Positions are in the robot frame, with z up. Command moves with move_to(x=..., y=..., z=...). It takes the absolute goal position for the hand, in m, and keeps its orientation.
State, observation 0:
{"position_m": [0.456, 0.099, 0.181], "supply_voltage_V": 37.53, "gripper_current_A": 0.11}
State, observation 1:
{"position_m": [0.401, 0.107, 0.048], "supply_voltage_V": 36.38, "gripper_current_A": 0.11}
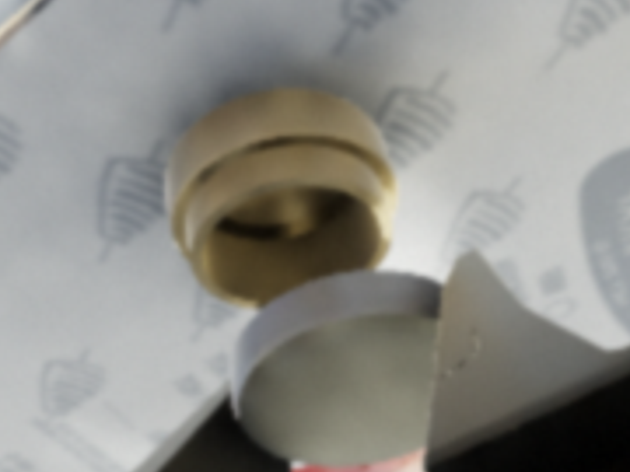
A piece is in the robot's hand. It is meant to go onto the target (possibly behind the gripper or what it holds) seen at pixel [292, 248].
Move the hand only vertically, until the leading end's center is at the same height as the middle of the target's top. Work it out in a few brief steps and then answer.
Now at [0.401, 0.107, 0.048]
Move by [0.000, 0.000, -0.021]
x: 0.401 + 0.000 = 0.401
y: 0.107 + 0.000 = 0.107
z: 0.048 - 0.021 = 0.027
Final answer: move_to(x=0.401, y=0.107, z=0.027)

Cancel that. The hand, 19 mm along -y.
move_to(x=0.401, y=0.088, z=0.048)

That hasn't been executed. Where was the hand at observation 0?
[0.456, 0.099, 0.181]
